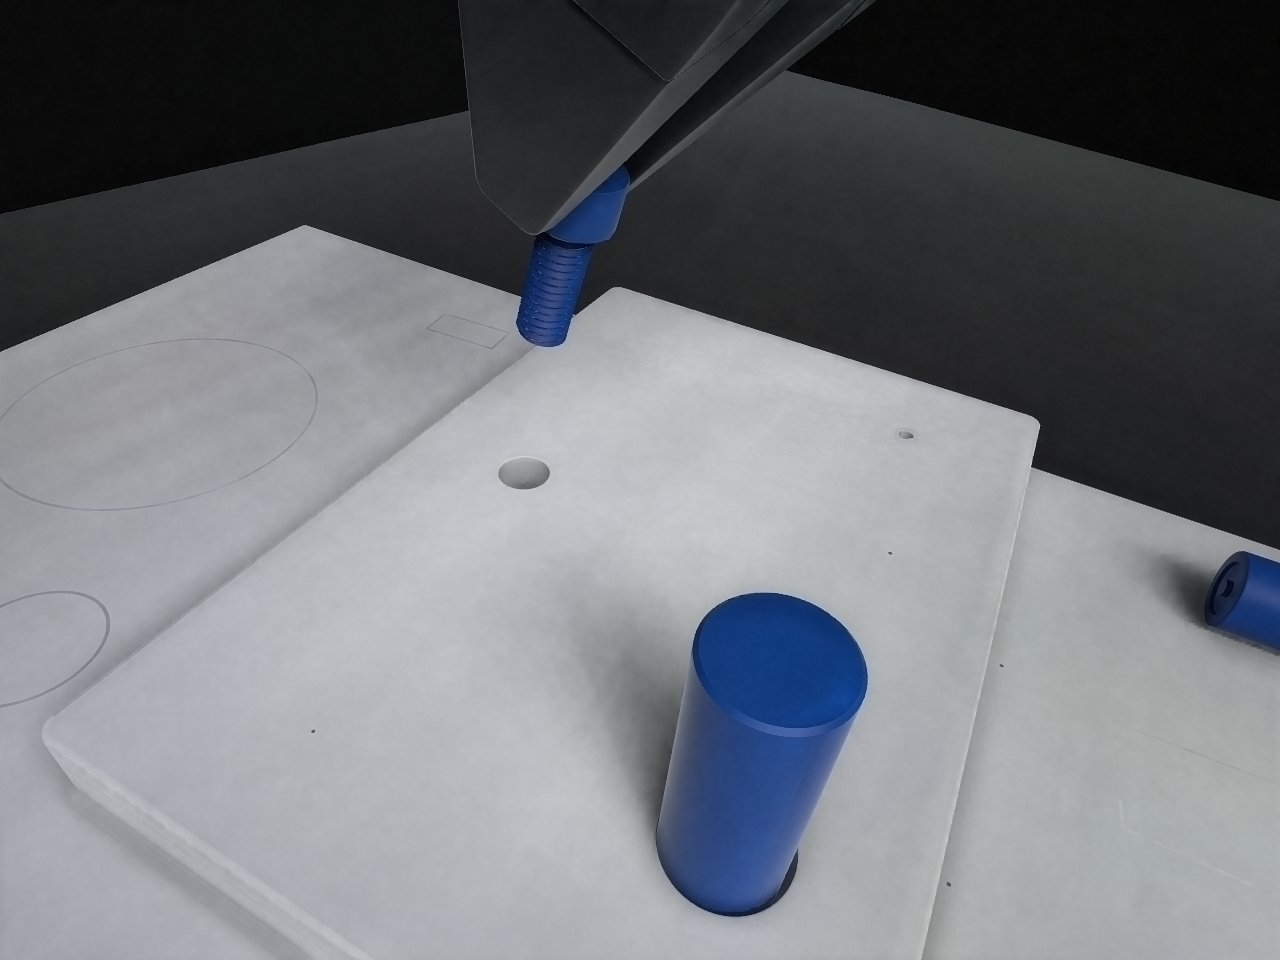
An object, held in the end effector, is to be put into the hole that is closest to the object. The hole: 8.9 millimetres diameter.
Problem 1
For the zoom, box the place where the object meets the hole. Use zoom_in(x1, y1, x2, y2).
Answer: zoom_in(350, 110, 790, 550)
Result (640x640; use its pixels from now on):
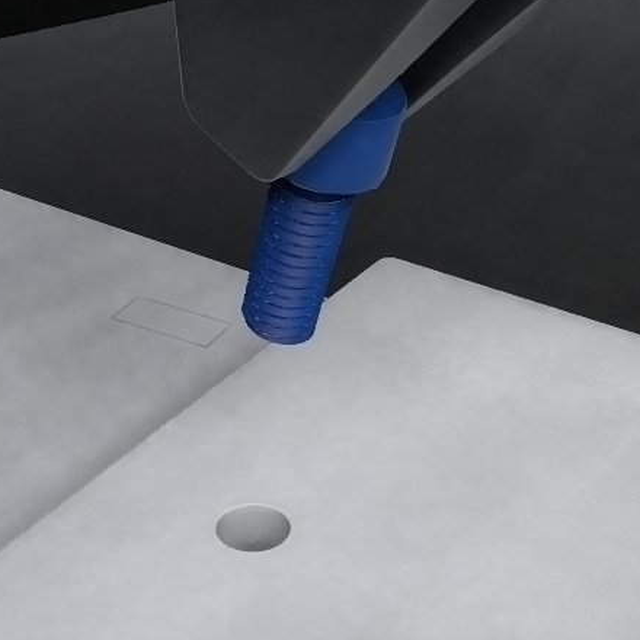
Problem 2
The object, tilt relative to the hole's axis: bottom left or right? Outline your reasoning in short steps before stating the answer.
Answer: Bottom at [278, 320]
20 mm back along its center line: [317, 158]
If it were straight, that would be at [277, 137]
The difference has a component of 39.5 px right
At about 10.46 px/mm, that's 39.5 / 10.46 = 3.8 mm
Its rear end leans asin(3.8 / 20) = 11° that way, so its bottom points left
Answer: Left
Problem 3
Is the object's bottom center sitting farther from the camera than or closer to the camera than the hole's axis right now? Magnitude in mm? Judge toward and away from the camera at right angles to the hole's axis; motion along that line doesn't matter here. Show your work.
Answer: Bottom at [278, 320], hole at [253, 526]
Gap along the axis ≈ 29.4 mm
Pushed straight in, it lands at [279, 529]
Its miss has a component of 3.1 px closer to the camera
Scale that way ≈ 5.14 px/mm
Offset = 3.1 / 5.14 = 0.6 mm
Answer: 0.6 mm closer
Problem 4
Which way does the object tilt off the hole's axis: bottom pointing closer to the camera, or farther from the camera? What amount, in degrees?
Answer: 10° farther
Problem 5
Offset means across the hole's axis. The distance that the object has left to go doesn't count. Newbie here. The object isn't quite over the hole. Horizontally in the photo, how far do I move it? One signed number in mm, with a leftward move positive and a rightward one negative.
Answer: +3.2 mm
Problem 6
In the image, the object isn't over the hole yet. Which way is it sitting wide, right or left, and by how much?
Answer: Right, 3.2 mm
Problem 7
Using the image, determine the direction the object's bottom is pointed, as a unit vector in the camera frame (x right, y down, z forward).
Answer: [-0.28, 0.64, 0.72]
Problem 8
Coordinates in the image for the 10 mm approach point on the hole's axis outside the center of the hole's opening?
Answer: [251, 462]
